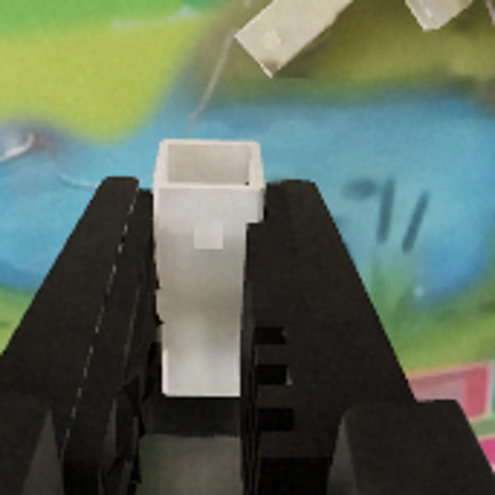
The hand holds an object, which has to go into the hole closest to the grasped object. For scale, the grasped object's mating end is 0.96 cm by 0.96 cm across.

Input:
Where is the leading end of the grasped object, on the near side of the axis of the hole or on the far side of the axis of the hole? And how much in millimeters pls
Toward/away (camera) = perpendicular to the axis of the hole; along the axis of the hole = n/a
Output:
0.3 mm to the near side
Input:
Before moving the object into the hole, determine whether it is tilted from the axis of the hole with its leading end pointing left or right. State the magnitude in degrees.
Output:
1° left
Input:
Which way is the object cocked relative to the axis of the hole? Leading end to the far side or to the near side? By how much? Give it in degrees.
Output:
3° to the far side
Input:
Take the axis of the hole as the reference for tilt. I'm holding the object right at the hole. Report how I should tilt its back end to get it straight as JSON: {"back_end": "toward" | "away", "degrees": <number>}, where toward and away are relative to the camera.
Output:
{"back_end": "away", "degrees": 3}
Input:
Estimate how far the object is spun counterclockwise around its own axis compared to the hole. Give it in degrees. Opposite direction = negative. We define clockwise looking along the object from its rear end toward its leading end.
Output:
1
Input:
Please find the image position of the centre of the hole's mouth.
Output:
(191,399)
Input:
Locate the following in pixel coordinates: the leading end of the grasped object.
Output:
(204,367)
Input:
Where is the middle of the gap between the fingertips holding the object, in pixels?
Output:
(207,249)
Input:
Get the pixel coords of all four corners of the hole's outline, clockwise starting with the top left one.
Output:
(145,364), (242,367), (242,438), (134,434)
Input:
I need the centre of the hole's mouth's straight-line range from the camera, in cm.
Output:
7.9 cm
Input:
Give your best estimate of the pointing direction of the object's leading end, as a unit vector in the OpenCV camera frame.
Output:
[0.00, 0.91, 0.42]
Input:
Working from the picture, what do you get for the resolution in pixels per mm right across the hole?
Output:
8.5
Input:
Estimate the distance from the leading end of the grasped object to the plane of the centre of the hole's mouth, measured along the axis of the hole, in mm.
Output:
5.4
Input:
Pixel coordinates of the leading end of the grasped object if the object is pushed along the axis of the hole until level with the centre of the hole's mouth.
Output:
(204,401)
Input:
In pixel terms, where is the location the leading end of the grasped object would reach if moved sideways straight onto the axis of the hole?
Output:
(190,366)
